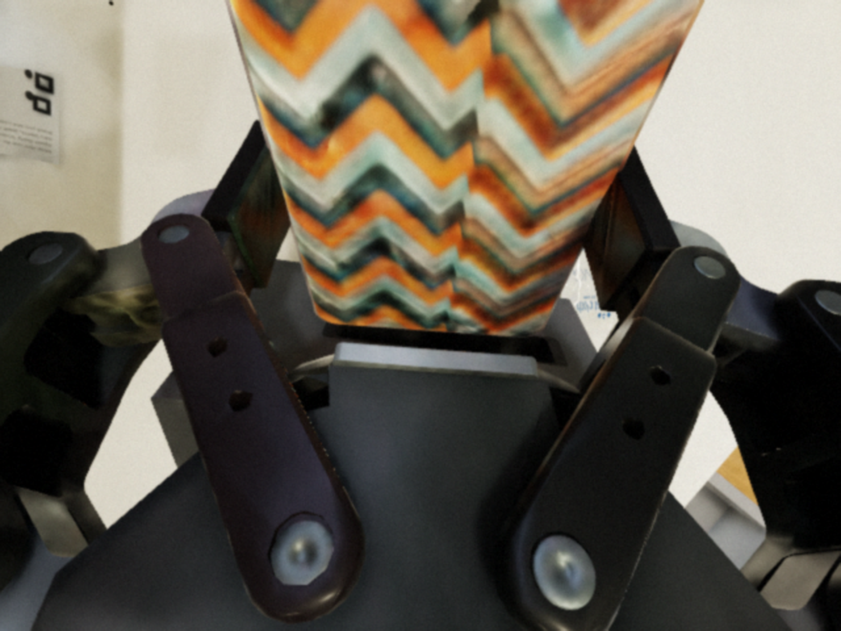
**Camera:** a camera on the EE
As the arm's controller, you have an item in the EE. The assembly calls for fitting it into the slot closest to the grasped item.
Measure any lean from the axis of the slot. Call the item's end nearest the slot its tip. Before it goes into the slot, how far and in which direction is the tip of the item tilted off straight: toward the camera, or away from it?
17° away from the camera

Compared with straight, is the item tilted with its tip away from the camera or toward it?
It's tilted with its tip away from the camera.

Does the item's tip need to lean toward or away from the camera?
It needs to lean toward the camera.

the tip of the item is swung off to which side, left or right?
right

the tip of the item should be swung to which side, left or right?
left

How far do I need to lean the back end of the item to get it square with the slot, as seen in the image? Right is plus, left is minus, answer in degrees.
3°

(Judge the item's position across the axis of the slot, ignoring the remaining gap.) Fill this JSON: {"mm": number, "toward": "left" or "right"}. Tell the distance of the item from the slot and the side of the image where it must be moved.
{"mm": 8, "toward": "right"}
